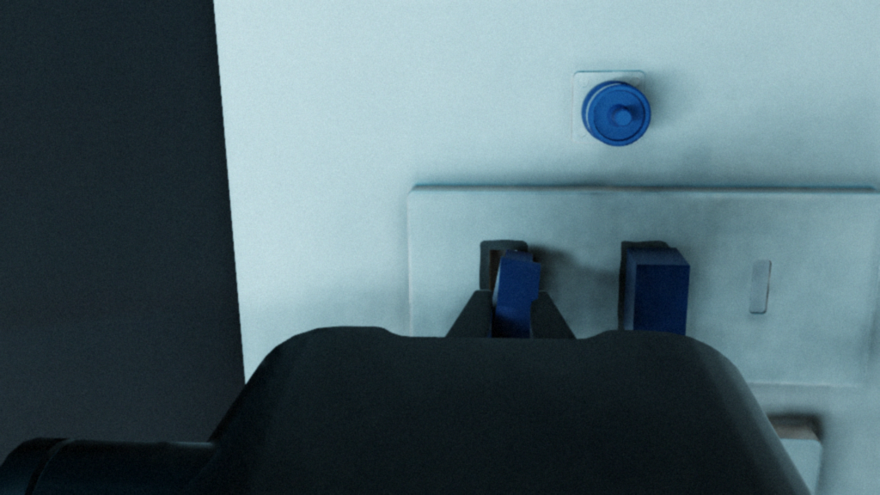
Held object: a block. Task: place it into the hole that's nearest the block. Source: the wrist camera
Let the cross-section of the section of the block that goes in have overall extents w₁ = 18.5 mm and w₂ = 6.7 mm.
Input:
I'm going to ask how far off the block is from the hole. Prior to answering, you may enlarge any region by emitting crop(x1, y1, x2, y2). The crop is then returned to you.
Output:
crop(450, 210, 600, 360)
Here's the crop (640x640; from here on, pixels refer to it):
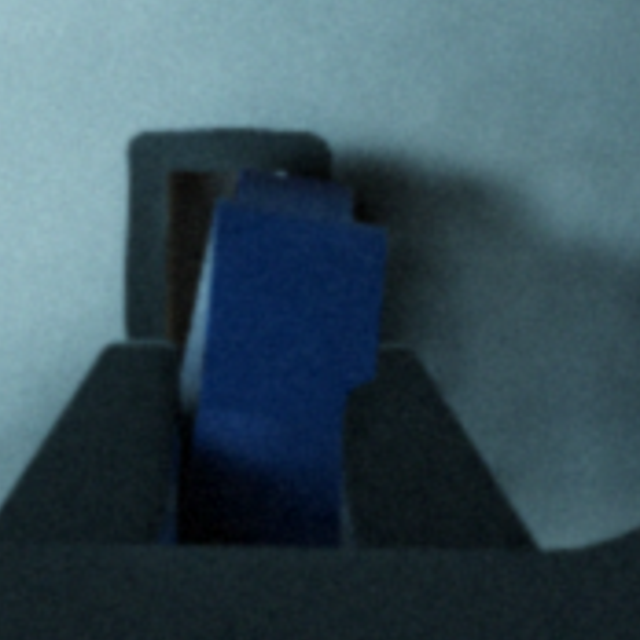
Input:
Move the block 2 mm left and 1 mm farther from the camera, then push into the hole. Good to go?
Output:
Not yet. Tilt the block's back end 5 degrees closer to the camera, pivoting on its leading end. Turn it 11 degrees counterclockwise, as seen from its back end. Then make that move, and slide it straight in.
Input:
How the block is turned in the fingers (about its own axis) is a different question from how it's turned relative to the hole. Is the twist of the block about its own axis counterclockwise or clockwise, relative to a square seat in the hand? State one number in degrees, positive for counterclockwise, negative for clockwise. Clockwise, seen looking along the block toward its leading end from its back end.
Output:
-11
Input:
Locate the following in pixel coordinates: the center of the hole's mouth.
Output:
(226, 323)
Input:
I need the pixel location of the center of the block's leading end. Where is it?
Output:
(266, 317)
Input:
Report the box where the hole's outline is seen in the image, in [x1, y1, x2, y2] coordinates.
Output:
[165, 168, 290, 475]
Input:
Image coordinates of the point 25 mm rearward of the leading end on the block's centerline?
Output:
(266, 498)
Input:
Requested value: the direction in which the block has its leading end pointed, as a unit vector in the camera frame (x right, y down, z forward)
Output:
[0.09, -0.34, 0.94]
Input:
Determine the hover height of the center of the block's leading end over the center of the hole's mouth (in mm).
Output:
1 mm
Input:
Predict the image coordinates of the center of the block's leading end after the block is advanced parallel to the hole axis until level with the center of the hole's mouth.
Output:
(266, 310)
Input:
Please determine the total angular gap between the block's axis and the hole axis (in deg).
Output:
6 degrees
